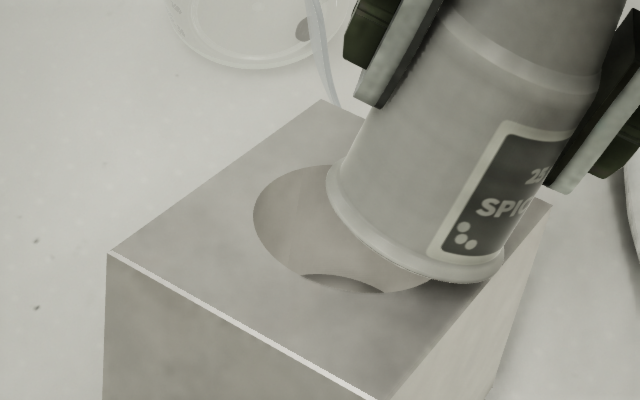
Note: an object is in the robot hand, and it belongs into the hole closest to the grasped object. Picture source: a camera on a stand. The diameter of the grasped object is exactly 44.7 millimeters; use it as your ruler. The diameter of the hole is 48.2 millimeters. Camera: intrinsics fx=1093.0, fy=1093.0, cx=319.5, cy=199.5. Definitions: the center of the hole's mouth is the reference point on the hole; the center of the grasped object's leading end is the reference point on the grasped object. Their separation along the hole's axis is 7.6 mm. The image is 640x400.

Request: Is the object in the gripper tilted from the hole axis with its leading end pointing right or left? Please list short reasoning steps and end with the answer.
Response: Leading end at (412, 222)
50 mm back along its center line: (517, 38)
If it were straight, that would be at (459, 29)
The difference has a component of 60.2 px right
At about 4.94 px/mm, that's 60.2 / 4.94 = 12.2 mm
Its rear end leans asin(12.2 / 50) = 14° that way, so its leading end points left
So: left
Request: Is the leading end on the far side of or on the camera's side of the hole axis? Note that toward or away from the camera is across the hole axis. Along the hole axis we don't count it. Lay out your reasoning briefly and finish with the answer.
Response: Leading end at (412, 222), hole at (354, 224)
Gap along the axis ≈ 7.6 mm
Pushed straight in, it lands at (405, 247)
Its miss has a component of 11.8 px towards the camera
Scale that way ≈ 2.61 px/mm
Offset = 11.8 / 2.61 = 4.5 mm
So: camera's side
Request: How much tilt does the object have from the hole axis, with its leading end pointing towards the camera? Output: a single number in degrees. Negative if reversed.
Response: 6
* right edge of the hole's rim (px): (454, 246)
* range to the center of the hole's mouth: 25.9 cm
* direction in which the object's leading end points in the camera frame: [-0.39, 0.77, 0.50]
